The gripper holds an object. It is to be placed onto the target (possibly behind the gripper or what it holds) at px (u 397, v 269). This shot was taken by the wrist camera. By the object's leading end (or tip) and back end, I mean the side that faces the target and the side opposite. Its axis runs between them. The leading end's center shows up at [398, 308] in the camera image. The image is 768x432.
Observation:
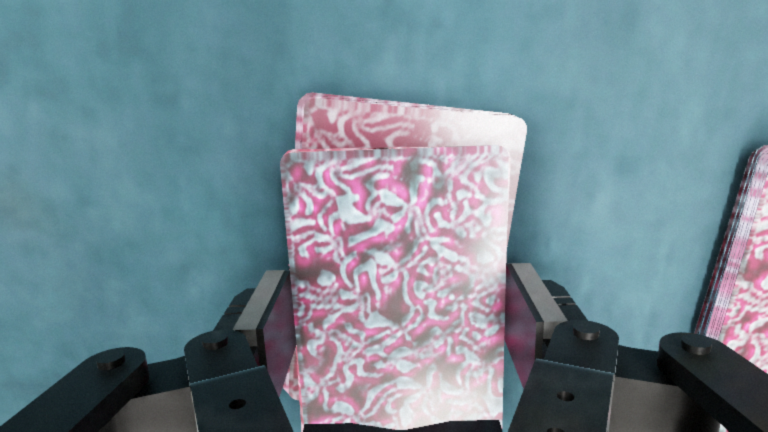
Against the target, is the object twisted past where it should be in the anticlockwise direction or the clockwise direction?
anticlockwise

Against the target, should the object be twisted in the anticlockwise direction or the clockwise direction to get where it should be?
clockwise

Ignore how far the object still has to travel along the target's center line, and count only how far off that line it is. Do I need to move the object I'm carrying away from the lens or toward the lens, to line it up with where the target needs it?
I need to move it toward the lens.

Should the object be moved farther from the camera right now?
No

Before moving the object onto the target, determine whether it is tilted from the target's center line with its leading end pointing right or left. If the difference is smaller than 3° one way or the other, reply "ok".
ok

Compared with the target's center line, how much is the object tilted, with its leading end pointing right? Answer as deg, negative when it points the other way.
1

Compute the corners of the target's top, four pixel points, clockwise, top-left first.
[300, 94], [530, 116], [479, 416], [283, 400]

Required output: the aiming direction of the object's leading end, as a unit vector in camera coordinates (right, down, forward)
[0.01, -0.28, 0.96]

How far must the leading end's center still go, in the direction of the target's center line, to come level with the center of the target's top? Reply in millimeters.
3.0 mm

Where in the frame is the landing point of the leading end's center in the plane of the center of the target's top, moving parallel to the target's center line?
[397, 303]

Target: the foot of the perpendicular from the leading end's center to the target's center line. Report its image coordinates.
[398, 273]
